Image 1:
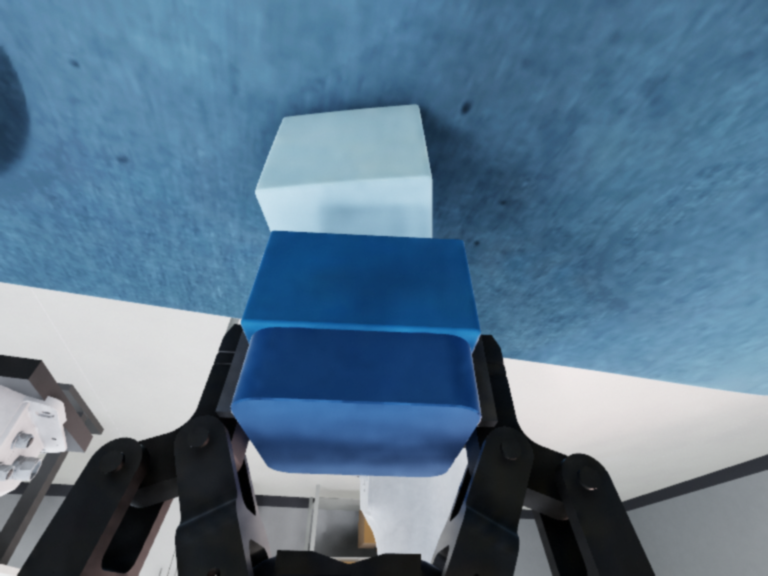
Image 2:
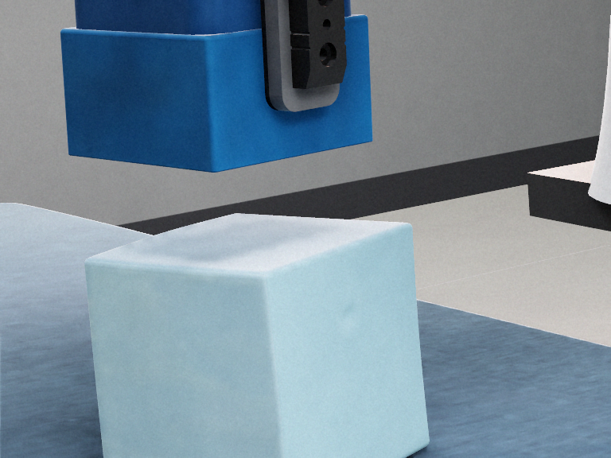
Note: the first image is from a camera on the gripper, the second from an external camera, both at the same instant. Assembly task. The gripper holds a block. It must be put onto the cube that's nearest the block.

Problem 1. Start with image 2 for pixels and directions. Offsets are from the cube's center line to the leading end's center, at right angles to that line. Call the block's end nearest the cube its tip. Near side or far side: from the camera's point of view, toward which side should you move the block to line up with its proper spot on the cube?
Near side
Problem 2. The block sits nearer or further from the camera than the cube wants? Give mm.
Further, 2 mm.
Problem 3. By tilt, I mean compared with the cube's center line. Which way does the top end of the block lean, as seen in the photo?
Right
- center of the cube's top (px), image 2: (247, 237)
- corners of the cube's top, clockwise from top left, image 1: (255, 194), (433, 179), (431, 301), (301, 309)
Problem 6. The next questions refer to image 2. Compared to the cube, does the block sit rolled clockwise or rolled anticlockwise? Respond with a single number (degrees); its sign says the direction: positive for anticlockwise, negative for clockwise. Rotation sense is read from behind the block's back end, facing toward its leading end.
-8
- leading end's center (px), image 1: (366, 296)
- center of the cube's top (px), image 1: (356, 255)
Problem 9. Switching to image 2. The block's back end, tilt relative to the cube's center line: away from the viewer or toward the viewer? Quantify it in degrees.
0 degrees
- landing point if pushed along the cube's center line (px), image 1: (367, 251)
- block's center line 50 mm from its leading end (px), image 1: (358, 427)
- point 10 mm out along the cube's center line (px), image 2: (244, 203)
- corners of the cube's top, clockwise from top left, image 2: (81, 255), (233, 210), (409, 219), (263, 269)
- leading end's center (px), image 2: (220, 148)
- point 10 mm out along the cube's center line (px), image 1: (355, 271)
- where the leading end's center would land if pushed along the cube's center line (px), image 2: (228, 237)
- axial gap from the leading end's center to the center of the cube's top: 26 mm
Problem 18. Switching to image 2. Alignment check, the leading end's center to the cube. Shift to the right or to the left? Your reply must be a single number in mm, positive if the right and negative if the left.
5
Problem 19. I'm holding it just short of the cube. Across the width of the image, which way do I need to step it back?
To the right.
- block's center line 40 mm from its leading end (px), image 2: (213, 7)
